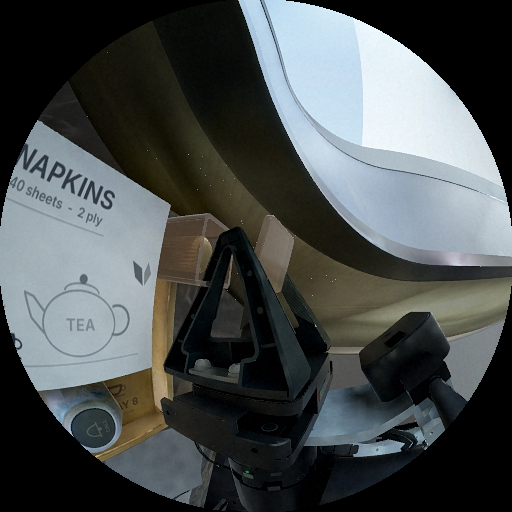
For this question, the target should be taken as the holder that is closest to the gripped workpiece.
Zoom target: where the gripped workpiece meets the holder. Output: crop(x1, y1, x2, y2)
crop(170, 170, 320, 320)
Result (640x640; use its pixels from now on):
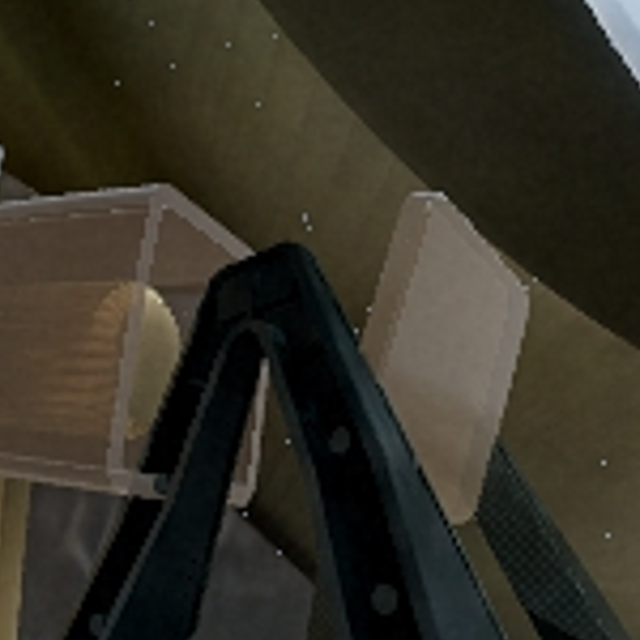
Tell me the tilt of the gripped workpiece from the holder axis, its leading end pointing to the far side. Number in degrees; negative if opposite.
15
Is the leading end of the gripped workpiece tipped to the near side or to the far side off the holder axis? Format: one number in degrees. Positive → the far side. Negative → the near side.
15
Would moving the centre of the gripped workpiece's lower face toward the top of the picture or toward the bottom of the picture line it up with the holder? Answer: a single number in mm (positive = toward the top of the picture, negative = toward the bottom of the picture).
1
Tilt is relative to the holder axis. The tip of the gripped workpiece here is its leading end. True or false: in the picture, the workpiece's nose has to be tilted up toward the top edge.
False
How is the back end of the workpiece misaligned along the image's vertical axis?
Tilted down
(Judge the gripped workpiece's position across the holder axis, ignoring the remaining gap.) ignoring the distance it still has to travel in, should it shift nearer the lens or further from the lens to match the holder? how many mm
nearer the lens, 11 mm
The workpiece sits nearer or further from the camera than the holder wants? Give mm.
Further, 11 mm.
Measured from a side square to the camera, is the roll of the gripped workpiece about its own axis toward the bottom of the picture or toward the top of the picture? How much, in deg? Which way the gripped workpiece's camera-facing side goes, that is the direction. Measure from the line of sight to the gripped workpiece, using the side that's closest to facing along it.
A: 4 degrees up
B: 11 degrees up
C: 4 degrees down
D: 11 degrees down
B
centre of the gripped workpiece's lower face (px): (434, 372)
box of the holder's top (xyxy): [103, 170, 281, 508]
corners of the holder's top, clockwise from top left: (154, 170), (281, 272), (254, 508), (103, 493)
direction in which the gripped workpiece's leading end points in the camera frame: [-0.83, -0.16, 0.53]
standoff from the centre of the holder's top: 29 mm
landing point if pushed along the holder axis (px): (243, 366)
